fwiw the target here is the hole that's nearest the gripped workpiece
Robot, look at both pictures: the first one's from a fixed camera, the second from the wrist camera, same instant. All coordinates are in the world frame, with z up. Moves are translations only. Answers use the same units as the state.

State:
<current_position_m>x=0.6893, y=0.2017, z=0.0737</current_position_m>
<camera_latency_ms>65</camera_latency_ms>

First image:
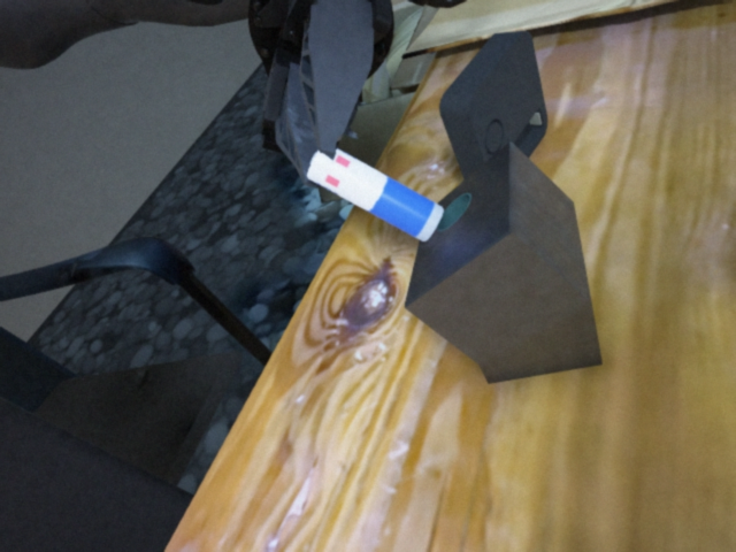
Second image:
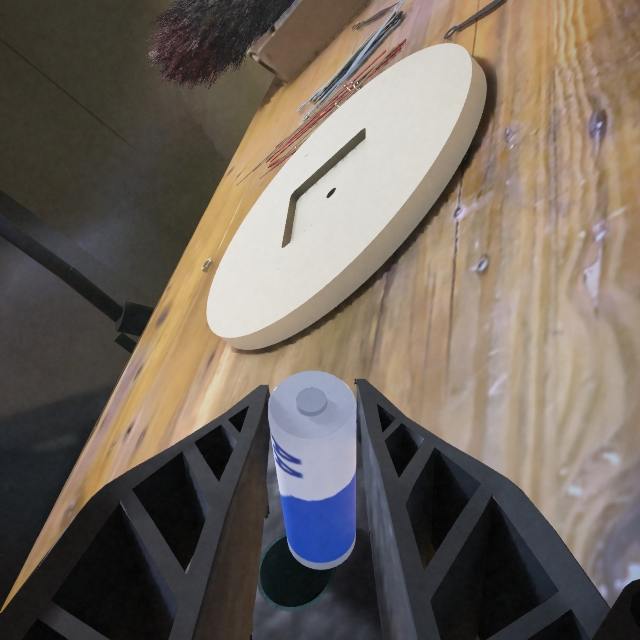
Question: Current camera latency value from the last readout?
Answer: 65 ms
